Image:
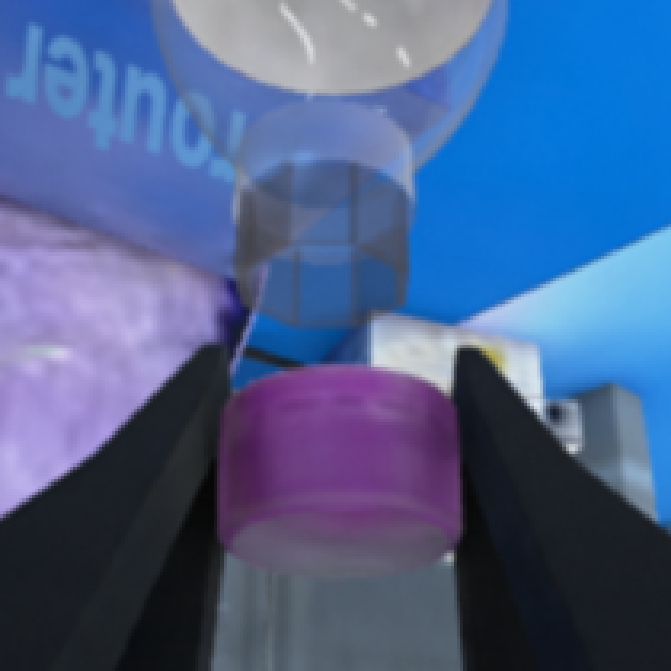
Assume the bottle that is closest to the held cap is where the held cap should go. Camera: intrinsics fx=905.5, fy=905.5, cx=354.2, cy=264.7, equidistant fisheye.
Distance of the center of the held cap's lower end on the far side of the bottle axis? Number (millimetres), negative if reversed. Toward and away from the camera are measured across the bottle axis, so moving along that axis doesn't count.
1.6
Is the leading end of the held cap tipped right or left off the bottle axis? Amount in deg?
Left, 1°
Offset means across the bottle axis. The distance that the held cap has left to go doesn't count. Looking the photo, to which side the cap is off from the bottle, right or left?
Right
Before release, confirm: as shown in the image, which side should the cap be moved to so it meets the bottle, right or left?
Left
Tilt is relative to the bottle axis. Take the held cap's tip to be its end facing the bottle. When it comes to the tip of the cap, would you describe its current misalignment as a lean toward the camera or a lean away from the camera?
Away
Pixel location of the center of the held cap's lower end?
(339, 421)
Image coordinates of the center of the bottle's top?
(322, 287)
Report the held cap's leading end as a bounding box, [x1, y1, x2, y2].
[220, 363, 457, 468]
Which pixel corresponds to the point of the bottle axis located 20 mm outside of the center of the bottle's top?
(319, 425)
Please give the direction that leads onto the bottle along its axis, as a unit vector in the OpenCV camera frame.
[0.00, -0.85, 0.53]
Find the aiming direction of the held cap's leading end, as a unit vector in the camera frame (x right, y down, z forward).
[-0.02, -0.81, 0.59]
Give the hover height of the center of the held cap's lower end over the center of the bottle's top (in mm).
18.9 mm
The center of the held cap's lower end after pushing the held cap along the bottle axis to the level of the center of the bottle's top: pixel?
(339, 293)
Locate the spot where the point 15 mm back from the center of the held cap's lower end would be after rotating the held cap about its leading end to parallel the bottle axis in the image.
(338, 535)
